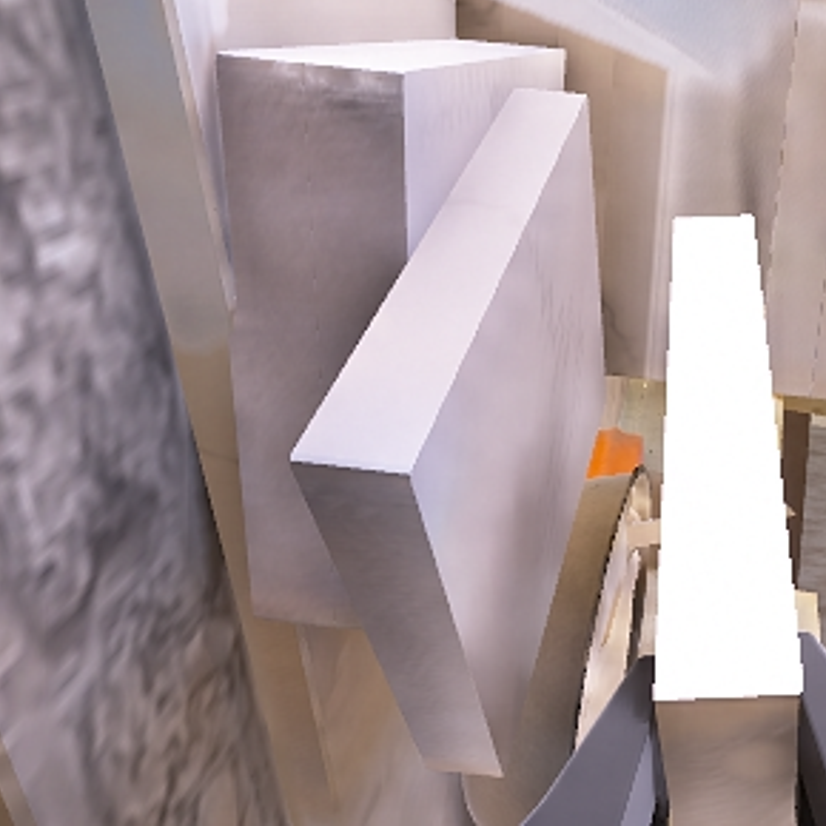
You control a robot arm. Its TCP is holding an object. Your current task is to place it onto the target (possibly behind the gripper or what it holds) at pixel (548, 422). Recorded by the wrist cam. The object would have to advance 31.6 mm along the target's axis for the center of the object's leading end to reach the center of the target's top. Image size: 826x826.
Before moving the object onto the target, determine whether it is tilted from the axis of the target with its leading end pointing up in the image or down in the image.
Down
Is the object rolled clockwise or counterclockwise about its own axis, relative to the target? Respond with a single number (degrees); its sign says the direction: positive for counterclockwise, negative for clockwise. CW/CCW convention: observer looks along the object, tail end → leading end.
-6
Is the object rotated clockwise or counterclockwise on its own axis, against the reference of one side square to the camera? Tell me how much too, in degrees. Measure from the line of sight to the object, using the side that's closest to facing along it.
Clockwise, 35°
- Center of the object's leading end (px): (687, 581)
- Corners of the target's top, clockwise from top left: (589, 72), (606, 398), (506, 785), (411, 478)
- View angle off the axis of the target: 78°
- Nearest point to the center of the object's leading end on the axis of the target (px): (705, 440)
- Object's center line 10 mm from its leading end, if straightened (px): (742, 588)
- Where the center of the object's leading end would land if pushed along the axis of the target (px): (513, 560)
